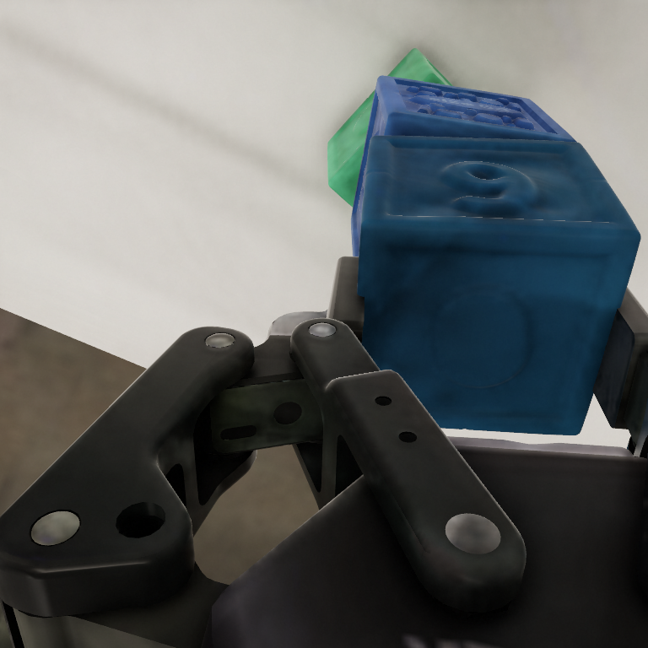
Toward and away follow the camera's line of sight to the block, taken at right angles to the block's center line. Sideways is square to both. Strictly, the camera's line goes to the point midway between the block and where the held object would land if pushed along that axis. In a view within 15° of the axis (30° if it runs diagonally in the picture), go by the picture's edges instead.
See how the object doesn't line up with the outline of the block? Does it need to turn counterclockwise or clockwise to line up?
clockwise
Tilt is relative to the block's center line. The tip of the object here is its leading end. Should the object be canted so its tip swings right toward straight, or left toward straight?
Left
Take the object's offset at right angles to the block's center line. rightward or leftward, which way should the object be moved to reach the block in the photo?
rightward
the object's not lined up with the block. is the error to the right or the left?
to the left
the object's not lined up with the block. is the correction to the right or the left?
to the right
